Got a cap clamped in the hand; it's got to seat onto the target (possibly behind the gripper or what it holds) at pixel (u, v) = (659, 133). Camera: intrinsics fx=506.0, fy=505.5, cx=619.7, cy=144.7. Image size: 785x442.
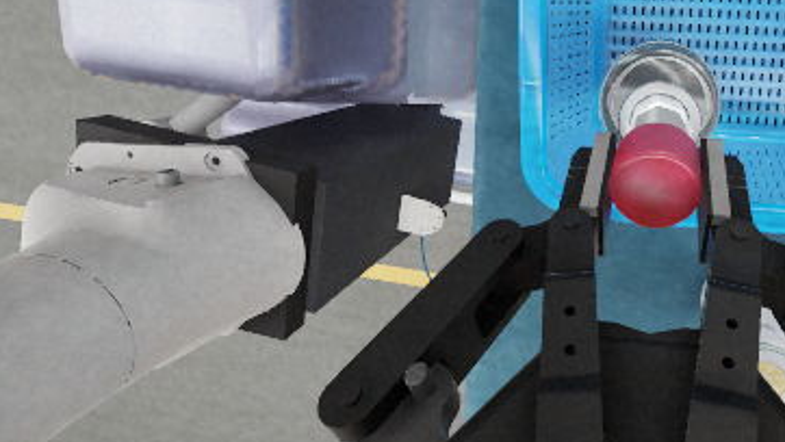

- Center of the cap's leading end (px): (657, 160)
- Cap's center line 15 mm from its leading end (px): (655, 183)
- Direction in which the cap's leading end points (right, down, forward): [0.10, -0.47, 0.88]
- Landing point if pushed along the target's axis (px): (657, 153)
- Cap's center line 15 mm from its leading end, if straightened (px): (657, 172)

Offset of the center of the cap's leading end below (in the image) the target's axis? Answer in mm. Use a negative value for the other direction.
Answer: 7.5

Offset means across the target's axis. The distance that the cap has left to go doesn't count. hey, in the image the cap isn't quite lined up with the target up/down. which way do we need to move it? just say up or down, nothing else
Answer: up

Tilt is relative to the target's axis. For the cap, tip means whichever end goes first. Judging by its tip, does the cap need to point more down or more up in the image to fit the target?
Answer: down

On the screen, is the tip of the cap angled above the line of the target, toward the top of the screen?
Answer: Yes
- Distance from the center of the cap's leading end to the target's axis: 7.5 mm
